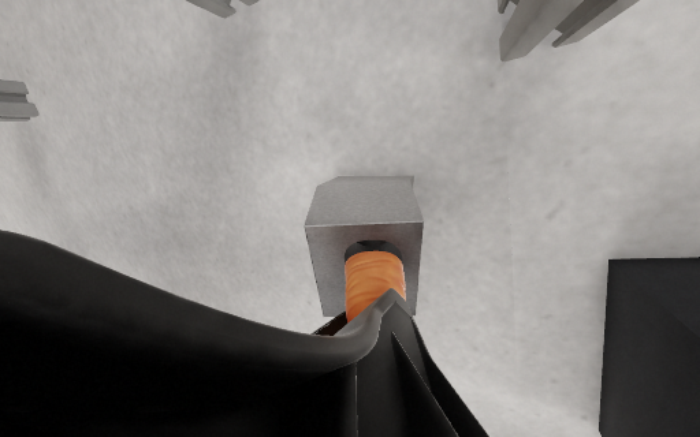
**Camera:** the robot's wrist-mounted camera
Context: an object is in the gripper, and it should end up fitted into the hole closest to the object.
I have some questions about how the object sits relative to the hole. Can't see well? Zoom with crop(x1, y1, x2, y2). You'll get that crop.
crop(300, 190, 440, 330)
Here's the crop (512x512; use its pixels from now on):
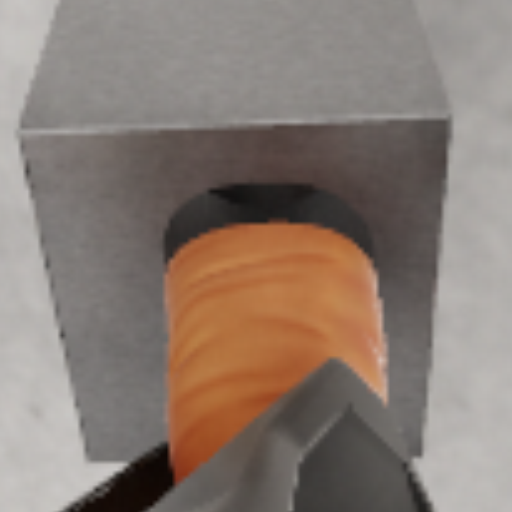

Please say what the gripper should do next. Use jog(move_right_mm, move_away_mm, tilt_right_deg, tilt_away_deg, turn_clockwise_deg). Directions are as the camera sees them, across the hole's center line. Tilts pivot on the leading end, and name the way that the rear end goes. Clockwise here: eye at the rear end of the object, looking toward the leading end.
jog(-0.3, -0.1, -1, -2, 0)
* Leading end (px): (267, 292)
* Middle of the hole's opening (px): (264, 264)
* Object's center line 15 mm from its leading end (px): (273, 374)
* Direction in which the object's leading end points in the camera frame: [0.02, -0.57, 0.82]
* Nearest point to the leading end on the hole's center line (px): (265, 292)
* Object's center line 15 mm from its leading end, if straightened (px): (271, 372)
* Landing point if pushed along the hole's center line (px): (266, 265)
